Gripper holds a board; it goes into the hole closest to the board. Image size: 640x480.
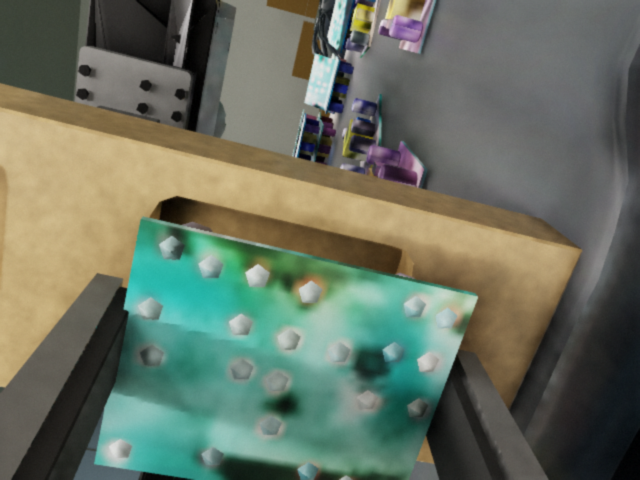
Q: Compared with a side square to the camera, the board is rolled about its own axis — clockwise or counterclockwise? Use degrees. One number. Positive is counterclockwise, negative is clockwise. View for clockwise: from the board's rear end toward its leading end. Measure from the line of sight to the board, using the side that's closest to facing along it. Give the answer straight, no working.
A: -17
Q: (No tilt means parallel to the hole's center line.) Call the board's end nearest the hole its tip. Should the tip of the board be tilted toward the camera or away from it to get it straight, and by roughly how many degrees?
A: Toward the camera, 4°
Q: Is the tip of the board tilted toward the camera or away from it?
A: away
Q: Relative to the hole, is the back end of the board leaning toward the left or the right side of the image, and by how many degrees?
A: Toward the right side, 2 degrees
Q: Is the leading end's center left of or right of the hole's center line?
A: right
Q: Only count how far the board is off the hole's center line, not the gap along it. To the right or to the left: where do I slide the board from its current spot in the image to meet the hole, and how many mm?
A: To the left, 2.2 mm
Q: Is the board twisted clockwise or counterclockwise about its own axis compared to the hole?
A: clockwise
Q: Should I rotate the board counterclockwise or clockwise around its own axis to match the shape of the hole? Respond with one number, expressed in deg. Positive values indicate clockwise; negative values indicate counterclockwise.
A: -2
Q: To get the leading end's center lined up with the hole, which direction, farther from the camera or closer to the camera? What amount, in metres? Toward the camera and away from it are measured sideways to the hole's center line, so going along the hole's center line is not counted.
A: 0.0004 m closer
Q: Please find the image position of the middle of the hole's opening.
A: [268, 310]
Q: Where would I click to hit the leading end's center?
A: [279, 332]
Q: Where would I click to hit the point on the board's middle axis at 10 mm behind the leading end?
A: [280, 359]
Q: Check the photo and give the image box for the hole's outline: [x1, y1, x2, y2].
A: [125, 190, 420, 410]
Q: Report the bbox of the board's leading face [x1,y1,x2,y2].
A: [133, 214, 426, 431]
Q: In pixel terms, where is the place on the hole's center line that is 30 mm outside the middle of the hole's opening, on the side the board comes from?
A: [260, 407]
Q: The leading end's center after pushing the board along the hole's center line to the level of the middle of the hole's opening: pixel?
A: [279, 313]
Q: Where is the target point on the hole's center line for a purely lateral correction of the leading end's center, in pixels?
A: [267, 329]
